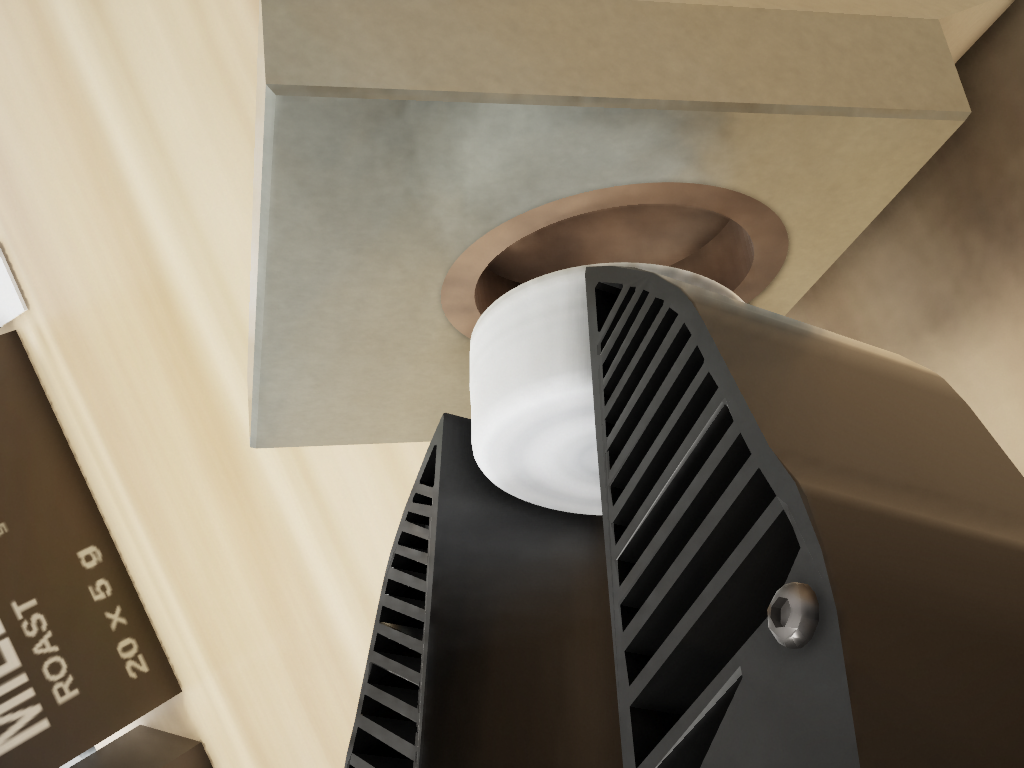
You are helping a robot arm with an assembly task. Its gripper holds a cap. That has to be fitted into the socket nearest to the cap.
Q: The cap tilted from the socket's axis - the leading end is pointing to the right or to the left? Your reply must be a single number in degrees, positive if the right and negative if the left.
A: 7

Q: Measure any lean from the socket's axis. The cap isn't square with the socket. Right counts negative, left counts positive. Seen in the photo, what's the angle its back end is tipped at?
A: 7°

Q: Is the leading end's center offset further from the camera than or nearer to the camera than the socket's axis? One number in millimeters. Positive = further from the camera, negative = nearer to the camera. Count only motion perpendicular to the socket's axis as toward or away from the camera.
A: -2.4

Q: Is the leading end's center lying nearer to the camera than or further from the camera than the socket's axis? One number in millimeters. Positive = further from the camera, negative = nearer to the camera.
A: -2.4

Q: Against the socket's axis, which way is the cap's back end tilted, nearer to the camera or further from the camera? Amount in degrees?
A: nearer, 9°

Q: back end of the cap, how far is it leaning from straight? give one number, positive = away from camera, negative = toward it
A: -9°

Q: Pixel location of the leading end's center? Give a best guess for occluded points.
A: (613, 348)

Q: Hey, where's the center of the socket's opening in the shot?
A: (613, 281)

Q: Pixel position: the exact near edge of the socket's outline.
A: (601, 209)

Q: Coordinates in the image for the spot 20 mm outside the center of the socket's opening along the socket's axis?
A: (644, 445)

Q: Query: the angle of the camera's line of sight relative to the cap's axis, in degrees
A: 57°

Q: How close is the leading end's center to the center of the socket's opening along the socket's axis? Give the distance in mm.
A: 9.2 mm

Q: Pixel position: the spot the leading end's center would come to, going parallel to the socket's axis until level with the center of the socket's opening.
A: (599, 274)

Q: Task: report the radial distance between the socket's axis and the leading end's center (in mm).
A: 2.8 mm
